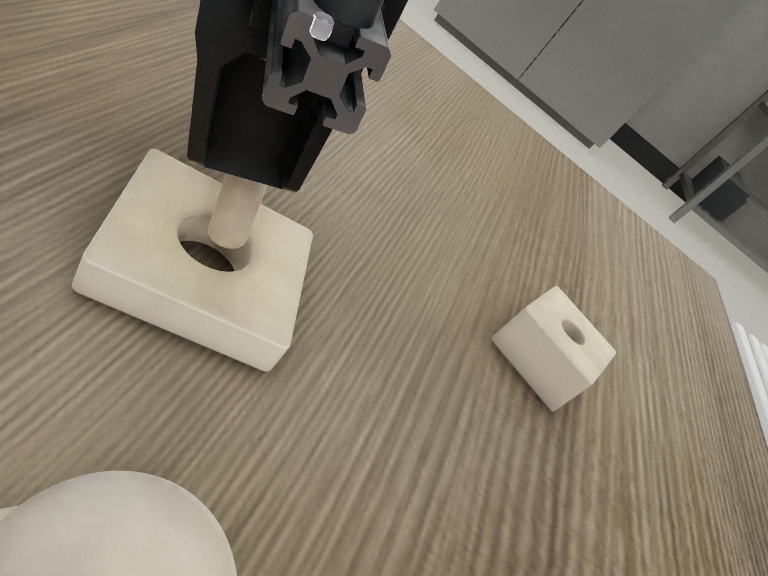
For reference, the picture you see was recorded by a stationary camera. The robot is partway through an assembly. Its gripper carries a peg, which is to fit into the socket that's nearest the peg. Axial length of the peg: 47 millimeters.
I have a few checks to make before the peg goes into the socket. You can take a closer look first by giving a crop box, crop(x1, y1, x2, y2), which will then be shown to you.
crop(120, 140, 290, 310)
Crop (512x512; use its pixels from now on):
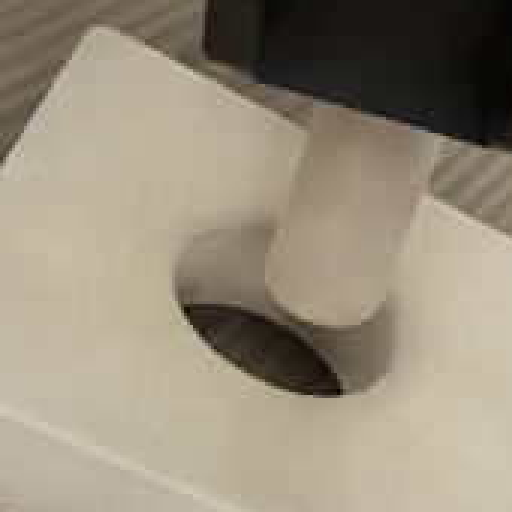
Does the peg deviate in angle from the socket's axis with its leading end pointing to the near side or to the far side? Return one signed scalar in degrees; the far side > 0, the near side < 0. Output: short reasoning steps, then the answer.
If it were straight, the peg would be seen about 50° from end-on
It's seen about 49° from end-on
Its tail end leans 50 - 49 = 1° to the near side, so its leading end points to the far side
Answer: 1
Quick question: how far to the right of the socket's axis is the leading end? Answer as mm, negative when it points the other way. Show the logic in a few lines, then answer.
Leading end at [321, 290], socket at [291, 303]
Gap along the axis ≈ 2.0 mm
Pushed straight in, it lands at [311, 307]
Its miss has a component of 20.3 px right
Scale that way ≈ 13.53 px/mm
Offset = 20.3 / 13.53 = 1.5 mm
Answer: 1.5
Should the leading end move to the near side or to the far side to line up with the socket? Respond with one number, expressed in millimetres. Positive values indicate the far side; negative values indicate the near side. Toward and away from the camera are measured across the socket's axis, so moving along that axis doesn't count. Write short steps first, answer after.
Leading end at [321, 290], socket at [291, 303]
Gap along the axis ≈ 2.0 mm
Pushed straight in, it lands at [311, 307]
Its miss has a component of 5.7 px to the far side
Scale that way ≈ 8.48 px/mm
Offset = 5.7 / 8.48 = 0.7 mm
Answer: -0.7
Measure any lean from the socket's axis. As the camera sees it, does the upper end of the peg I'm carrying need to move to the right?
Yes
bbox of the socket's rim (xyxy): [175, 218, 399, 392]
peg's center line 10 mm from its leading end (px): [356, 192]
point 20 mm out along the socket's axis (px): [398, 114]
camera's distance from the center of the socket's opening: 14.4 cm
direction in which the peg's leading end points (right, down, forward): [-0.41, 0.66, 0.62]
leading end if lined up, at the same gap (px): [301, 285]
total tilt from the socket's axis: 8°
